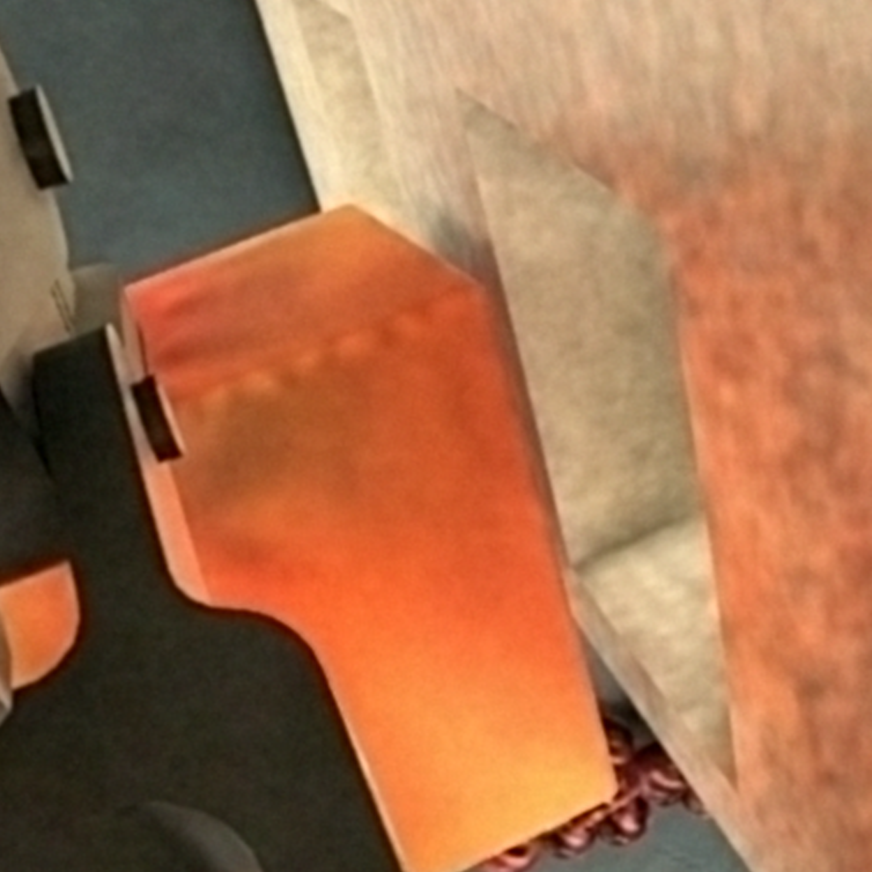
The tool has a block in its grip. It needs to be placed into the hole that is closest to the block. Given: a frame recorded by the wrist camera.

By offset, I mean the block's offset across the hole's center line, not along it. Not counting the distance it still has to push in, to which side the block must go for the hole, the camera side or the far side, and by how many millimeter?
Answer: To the camera side, 15.0 mm.

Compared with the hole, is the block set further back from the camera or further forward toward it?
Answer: Further back

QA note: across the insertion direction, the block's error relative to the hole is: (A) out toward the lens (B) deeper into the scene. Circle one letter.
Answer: B

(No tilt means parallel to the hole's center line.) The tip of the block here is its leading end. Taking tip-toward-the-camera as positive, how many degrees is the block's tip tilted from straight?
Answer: -5 degrees

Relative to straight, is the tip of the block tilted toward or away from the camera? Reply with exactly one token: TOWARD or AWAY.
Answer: AWAY

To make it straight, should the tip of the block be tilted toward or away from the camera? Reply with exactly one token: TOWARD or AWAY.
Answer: TOWARD

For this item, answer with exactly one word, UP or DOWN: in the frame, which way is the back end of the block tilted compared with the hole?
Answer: DOWN

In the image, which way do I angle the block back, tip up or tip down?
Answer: Tip down

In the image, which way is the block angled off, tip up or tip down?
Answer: Tip up
